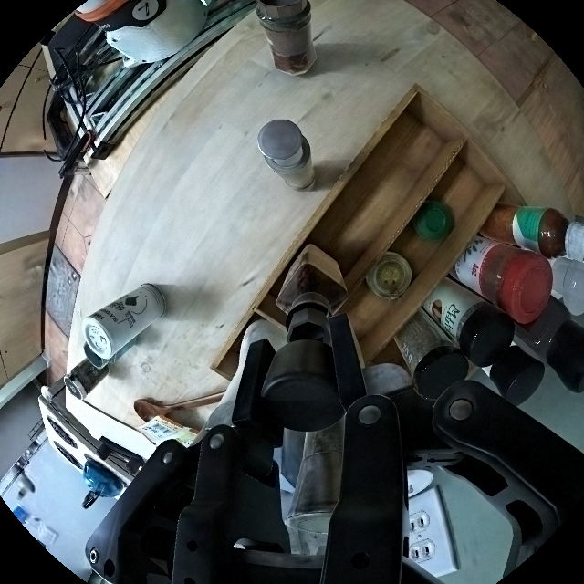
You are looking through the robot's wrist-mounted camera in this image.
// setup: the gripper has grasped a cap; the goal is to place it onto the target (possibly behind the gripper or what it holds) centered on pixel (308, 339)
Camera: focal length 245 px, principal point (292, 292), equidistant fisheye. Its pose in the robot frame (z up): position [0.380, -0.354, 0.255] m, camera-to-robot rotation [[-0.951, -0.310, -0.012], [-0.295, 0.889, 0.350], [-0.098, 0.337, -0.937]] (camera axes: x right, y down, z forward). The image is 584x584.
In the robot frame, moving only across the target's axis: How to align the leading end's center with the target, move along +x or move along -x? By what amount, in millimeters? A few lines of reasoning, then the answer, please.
Move right ≈ -0.5 mm, along [-0.96, -0.27, 0.00]
Move to the far side ≈ 5.9 mm, along [-0.27, 0.96, 0.00]
x: -0.5 × -0.96 + 5.9 × -0.27 = -1.1 mm
Answer: -x, 1.1 mm

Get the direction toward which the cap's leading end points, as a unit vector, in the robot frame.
[-0.01, -0.02, -1.00]

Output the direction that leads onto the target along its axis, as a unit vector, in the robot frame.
[0.00, 0.00, -1.00]

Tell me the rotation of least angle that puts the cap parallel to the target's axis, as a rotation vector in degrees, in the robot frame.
[1, 0, 0]

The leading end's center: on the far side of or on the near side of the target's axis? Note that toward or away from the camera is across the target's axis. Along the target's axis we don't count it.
near side

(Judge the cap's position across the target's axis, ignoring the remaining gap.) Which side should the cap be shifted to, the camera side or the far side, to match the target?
The far side, 5.9 mm.

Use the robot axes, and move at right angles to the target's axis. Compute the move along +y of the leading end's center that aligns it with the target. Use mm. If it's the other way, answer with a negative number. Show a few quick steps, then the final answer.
Move right ≈ -0.5 mm, along [-0.96, -0.27, 0.00]
Move to the far side ≈ 5.9 mm, along [-0.27, 0.96, 0.00]
y: -0.5 × -0.27 + 5.9 × 0.96 = 5.8 mm
Answer: 5.8
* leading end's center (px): (307, 370)
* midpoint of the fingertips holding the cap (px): (305, 345)
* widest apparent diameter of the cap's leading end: 74 px
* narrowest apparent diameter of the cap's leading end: 56 px
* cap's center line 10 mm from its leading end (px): (305, 389)
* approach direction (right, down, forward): [0.10, -0.34, 0.94]
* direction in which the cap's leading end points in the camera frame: [0.11, -0.35, 0.93]
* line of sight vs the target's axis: 31°

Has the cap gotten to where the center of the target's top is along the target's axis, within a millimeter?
no
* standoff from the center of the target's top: 32.2 mm
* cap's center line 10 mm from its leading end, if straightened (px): (306, 388)
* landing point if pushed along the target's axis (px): (310, 328)
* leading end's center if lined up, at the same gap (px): (305, 382)
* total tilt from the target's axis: 1°
